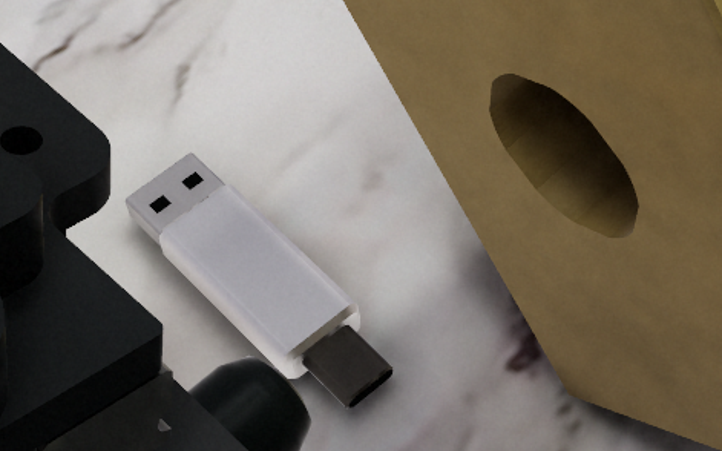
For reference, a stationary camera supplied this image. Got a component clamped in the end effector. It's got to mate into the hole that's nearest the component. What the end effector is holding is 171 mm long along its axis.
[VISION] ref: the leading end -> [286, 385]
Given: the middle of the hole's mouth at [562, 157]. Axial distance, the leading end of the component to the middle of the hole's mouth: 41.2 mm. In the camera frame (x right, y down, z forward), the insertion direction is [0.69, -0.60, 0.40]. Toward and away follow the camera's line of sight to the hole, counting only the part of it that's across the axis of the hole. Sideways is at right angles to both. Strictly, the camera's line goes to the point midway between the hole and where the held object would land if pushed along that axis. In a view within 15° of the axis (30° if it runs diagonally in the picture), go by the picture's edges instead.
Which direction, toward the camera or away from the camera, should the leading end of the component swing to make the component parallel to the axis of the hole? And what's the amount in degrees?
1° away

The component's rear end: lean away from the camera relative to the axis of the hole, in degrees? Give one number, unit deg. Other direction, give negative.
+1

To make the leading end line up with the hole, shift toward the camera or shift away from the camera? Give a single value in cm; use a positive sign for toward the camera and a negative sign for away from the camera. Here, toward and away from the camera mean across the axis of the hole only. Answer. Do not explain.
-0.3

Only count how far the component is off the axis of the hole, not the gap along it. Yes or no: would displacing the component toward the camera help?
No

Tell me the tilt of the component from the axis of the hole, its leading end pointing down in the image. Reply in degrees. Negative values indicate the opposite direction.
-1
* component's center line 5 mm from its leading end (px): [249, 418]
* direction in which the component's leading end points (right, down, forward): [0.69, -0.62, 0.39]
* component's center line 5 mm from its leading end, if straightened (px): [249, 418]
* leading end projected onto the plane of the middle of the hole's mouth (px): [563, 140]
